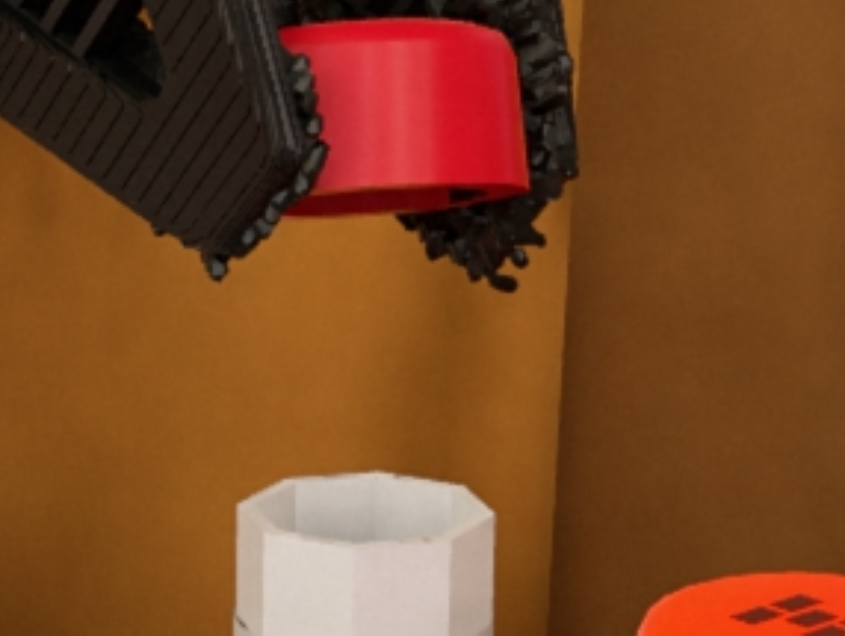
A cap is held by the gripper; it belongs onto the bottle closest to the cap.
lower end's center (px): (367, 202)
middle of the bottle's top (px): (366, 509)
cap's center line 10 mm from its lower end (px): (359, 92)
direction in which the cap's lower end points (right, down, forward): [0.08, 1.00, -0.05]
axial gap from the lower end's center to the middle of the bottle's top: 31 mm
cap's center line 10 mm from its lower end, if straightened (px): (369, 93)
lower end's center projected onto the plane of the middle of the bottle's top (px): (361, 529)
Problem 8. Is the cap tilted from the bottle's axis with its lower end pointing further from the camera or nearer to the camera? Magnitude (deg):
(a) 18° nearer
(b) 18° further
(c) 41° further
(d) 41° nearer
a
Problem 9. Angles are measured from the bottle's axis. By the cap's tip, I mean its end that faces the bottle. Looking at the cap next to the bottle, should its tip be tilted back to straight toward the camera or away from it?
Its tip should be tilted back away from the camera.
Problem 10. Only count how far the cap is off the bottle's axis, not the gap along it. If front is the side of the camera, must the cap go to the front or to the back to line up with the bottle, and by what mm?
To the back, 6 mm.
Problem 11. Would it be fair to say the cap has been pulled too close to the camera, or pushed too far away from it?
pulled
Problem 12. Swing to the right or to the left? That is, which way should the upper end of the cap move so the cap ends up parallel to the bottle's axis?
right
